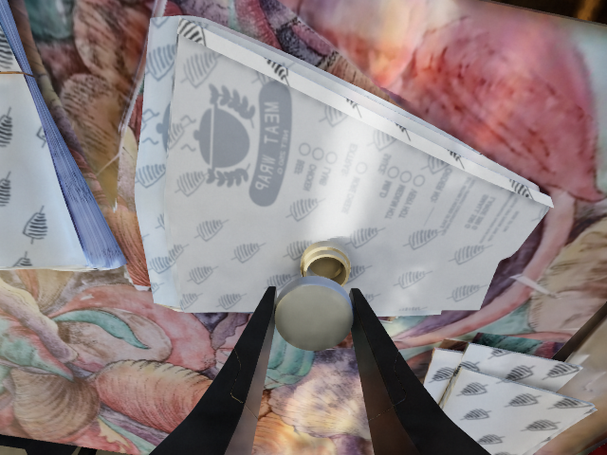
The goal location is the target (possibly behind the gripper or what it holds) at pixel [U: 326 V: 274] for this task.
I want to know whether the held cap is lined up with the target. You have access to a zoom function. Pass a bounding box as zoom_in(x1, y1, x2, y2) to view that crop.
zoom_in(250, 190, 440, 380)
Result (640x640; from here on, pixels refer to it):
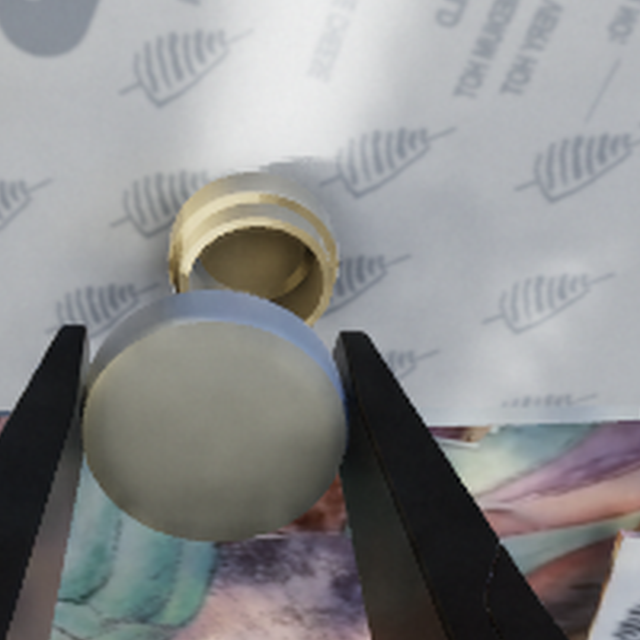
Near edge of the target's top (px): (252, 217)

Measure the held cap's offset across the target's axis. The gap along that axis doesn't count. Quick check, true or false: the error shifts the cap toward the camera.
True

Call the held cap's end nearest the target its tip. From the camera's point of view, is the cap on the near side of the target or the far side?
The near side.
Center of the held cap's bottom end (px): (212, 401)
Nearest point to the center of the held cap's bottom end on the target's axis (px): (274, 457)

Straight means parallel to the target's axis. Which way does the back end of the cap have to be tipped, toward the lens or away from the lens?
Away from the lens

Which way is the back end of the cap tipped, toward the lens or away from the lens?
Toward the lens
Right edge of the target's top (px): (334, 281)
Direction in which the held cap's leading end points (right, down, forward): [0.03, -0.29, 0.96]
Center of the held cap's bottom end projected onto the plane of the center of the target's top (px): (210, 240)

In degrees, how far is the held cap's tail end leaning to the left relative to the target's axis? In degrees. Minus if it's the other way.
-1
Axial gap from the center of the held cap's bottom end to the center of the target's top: 48 mm
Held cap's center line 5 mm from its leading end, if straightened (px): (212, 425)
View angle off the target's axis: 34°
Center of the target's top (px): (255, 285)
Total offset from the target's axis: 15 mm
